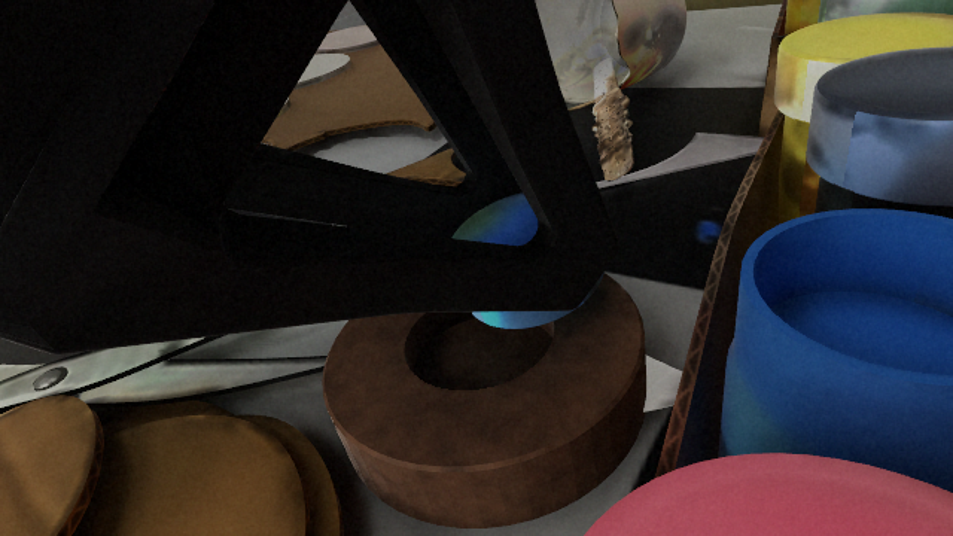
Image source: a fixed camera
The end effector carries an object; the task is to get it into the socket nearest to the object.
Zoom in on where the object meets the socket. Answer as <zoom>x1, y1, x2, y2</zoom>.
<zoom>340, 30, 770, 460</zoom>
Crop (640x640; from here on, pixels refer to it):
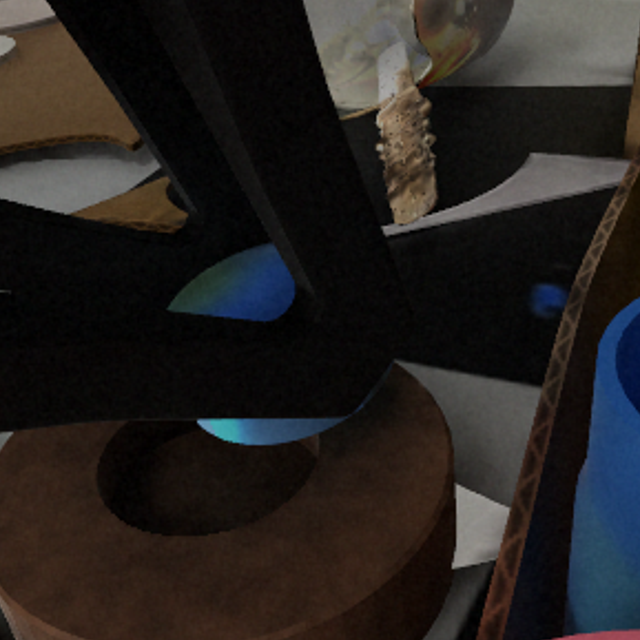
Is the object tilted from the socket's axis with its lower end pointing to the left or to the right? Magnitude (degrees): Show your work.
Lower end at (288, 369)
10 mm back along its center line: (266, 311)
If it were straight, that would be at (278, 306)
The difference has a component of 12.4 px to the left
At about 7.83 px/mm, that's 12.4 / 7.83 = 1.6 mm
Its upper end leans asin(1.6 / 10) = 9° that way, so its lower end points to the right
Answer: 9° right
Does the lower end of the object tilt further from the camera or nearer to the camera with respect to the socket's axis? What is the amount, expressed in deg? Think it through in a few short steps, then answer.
Lower end at (288, 369)
10 mm back along its center line: (266, 311)
If it were straight, that would be at (278, 306)
The difference has a component of 1.8 px nearer to the camera
At about 3.97 px/mm, that's 1.8 / 3.97 = 0.5 mm
Its upper end leans asin(0.5 / 10) = 3° that way, so its lower end points further from the camera
Answer: 3° further
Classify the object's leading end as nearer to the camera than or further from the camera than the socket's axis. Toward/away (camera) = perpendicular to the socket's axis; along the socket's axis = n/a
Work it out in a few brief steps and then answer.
Lower end at (288, 369), socket at (206, 453)
Gap along the axis ≈ 4.6 mm
Pushed straight in, it lands at (293, 397)
Its miss has a component of 38.5 px further from the camera
Scale that way ≈ 4.6 px/mm
Offset = 38.5 / 4.6 = 8.4 mm
Answer: further
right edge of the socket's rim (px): (317, 431)
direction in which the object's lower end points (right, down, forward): [0.34, 0.76, 0.56]
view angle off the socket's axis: 51°
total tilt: 9°
